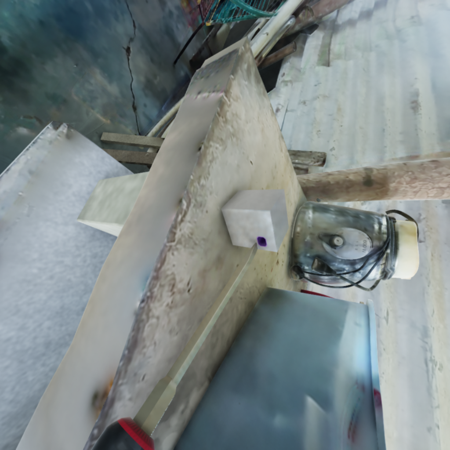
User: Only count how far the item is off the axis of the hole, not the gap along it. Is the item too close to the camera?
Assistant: No.

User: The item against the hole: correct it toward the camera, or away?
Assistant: toward the camera

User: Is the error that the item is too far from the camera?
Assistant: Yes

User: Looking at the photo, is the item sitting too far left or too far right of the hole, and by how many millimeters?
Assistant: Too far left, 2.2 mm

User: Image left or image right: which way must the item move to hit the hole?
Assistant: Image right

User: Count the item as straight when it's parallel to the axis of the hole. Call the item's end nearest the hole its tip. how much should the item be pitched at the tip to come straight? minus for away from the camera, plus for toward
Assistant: +5°

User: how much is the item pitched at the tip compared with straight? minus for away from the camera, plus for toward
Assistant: -5°
